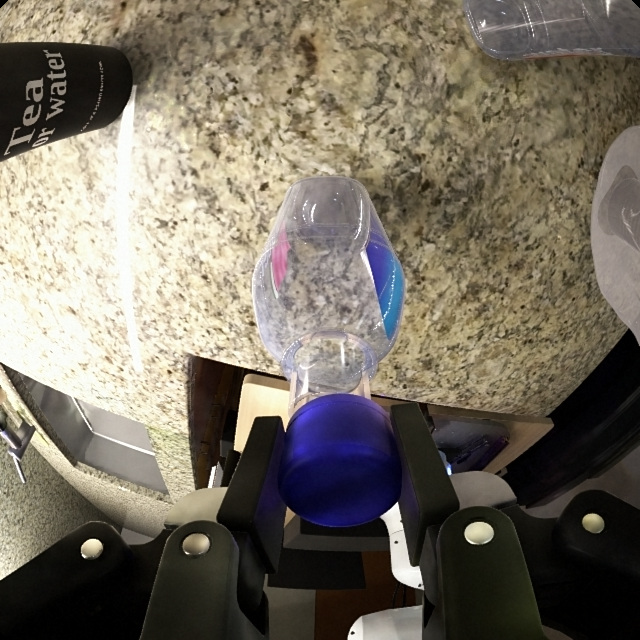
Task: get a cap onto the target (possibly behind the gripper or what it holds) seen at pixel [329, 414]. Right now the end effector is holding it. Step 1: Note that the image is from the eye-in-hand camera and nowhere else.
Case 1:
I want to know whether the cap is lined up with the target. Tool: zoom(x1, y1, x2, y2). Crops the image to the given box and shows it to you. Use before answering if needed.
zoom(270, 360, 480, 570)
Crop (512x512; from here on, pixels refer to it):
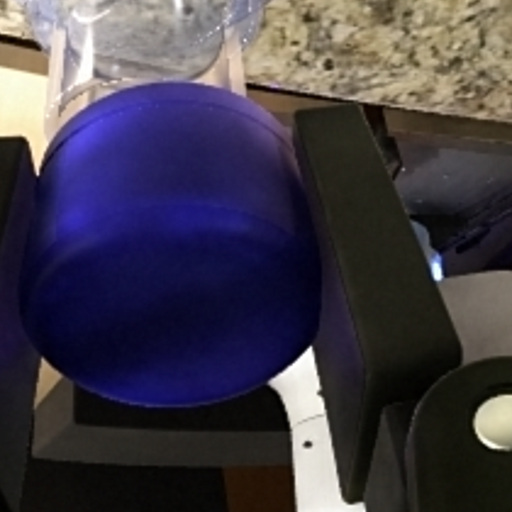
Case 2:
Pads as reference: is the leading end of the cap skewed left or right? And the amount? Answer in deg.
Left, 0.3 degrees
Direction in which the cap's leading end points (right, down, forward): [0.03, -0.28, 0.96]
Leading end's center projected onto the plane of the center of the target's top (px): (169, 133)
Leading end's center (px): (170, 193)
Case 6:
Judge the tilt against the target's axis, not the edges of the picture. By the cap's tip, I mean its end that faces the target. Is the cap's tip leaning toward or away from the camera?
It's leaning away from the camera.
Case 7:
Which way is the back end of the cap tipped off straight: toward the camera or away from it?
The back end is tipped toward the camera.
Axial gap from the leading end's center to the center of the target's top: 8 mm
